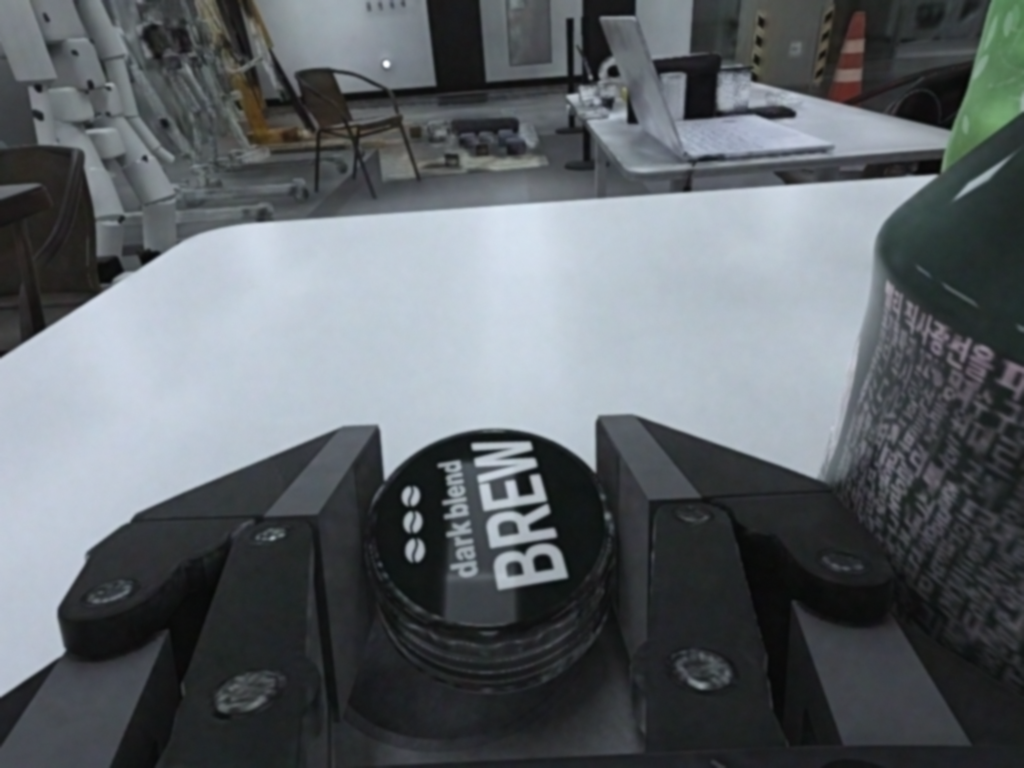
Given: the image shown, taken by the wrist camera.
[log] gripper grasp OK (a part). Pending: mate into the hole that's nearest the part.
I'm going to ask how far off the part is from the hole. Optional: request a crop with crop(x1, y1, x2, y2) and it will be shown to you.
crop(190, 188, 770, 768)
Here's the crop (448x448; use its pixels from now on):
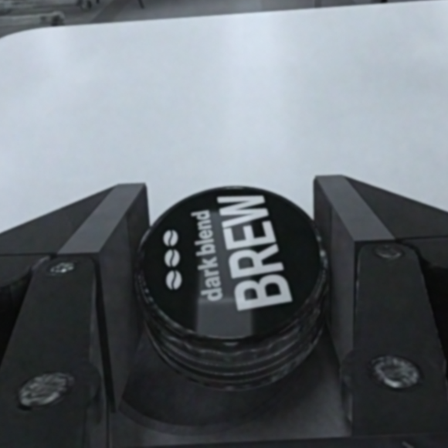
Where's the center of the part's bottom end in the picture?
(235, 301)
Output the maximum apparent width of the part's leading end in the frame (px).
178 px
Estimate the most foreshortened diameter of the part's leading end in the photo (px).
161 px
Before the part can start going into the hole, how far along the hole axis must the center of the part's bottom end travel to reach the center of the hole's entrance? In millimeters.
8 mm
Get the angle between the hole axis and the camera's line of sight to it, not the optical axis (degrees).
41.0 degrees
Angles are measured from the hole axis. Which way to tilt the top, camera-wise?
Away from the camera.
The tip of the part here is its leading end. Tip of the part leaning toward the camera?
No
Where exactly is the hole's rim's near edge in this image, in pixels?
(215, 423)
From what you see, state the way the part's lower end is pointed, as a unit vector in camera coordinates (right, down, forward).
[0.03, 0.74, 0.67]
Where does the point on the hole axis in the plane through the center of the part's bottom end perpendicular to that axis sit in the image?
(201, 301)
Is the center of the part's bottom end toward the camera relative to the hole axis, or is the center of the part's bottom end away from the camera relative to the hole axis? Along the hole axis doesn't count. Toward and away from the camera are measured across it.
toward
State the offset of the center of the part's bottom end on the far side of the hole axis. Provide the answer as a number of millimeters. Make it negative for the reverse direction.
-2
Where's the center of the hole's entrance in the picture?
(205, 327)
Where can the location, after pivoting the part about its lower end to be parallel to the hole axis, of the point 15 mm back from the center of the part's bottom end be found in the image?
(229, 248)
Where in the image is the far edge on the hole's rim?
(198, 260)
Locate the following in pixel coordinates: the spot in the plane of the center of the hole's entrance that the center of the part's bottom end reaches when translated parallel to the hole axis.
(238, 327)
